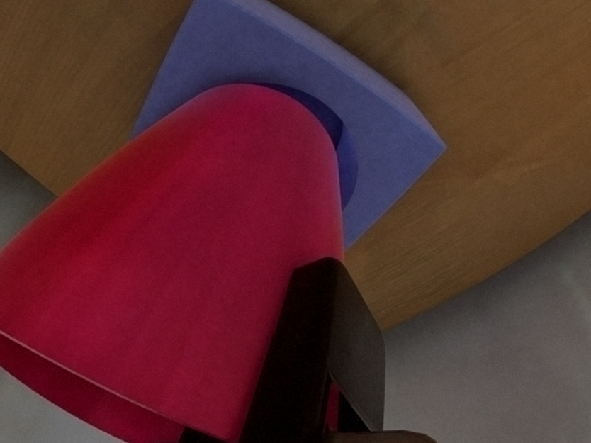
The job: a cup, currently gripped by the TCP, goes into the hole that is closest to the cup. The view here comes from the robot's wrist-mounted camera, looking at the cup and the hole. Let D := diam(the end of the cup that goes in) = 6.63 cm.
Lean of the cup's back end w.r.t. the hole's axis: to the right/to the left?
left
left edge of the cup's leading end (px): x=170, y=146
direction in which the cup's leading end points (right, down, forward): [0.26, -0.65, 0.71]
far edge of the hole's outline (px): x=252, y=244
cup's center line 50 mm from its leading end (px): x=191, y=290
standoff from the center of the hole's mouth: 0.0061 m
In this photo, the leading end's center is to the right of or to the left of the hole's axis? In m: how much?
left, 0.0043 m
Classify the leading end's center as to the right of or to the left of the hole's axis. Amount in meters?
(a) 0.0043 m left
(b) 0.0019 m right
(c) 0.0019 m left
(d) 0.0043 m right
a
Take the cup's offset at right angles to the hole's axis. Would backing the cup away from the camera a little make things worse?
No
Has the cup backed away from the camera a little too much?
No
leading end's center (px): x=250, y=164
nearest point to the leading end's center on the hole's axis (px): x=260, y=185
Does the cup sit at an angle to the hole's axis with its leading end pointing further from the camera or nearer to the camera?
nearer
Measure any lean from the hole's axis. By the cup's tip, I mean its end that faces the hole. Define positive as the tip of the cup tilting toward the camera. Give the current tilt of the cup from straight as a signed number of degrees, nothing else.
5.4
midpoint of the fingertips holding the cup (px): x=320, y=312
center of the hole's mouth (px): x=261, y=175
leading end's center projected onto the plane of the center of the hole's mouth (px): x=251, y=155
